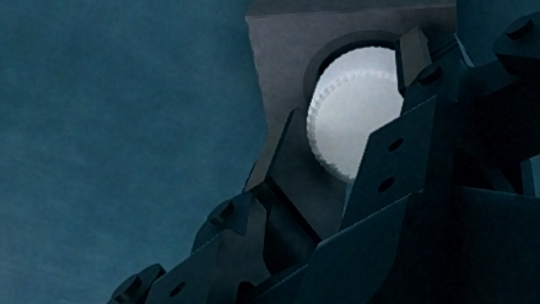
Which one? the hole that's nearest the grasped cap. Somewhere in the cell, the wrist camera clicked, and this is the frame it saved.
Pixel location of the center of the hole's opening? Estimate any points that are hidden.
(373, 88)

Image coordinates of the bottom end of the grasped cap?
(373, 103)

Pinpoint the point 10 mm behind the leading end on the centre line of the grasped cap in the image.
(371, 118)

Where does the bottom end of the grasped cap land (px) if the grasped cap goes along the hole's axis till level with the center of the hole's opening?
(373, 89)

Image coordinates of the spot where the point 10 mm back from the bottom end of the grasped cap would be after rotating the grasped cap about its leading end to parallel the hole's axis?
(371, 129)

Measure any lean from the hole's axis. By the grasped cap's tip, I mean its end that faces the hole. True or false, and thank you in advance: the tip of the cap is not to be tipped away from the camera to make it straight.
True

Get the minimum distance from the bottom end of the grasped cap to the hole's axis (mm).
0
